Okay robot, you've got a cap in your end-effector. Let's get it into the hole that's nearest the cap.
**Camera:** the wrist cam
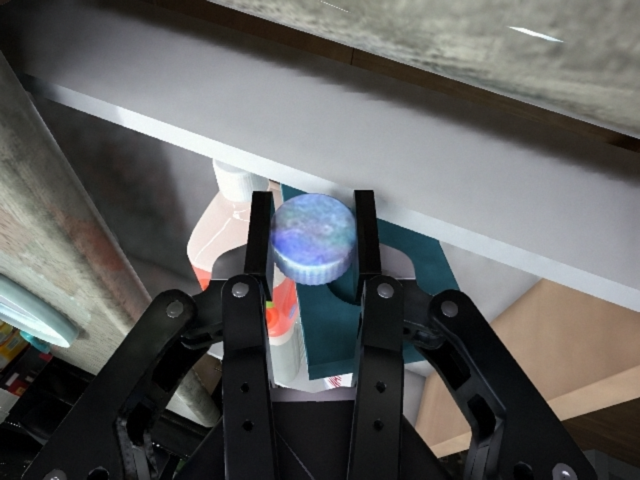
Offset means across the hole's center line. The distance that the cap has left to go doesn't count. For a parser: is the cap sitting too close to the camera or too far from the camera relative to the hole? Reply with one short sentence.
It is too close to the camera.
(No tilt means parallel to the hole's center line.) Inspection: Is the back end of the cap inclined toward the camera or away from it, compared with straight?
The back end is inclined 7° toward the camera.
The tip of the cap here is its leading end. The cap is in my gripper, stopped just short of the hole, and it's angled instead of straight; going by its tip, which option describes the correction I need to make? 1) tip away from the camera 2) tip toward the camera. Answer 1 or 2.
2
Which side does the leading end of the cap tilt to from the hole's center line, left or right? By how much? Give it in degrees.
Left, 2°
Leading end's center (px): (313, 247)
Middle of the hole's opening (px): (361, 271)
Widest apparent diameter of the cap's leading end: 84 px
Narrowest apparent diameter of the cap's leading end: 73 px
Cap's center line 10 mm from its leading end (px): (313, 234)
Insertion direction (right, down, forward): [0.01, 0.60, 0.80]
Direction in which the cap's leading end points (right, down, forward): [-0.01, 0.50, 0.87]
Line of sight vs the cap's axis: 29°
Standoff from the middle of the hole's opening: 23.9 mm
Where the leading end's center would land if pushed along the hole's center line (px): (314, 278)
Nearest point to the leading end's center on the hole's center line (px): (366, 239)
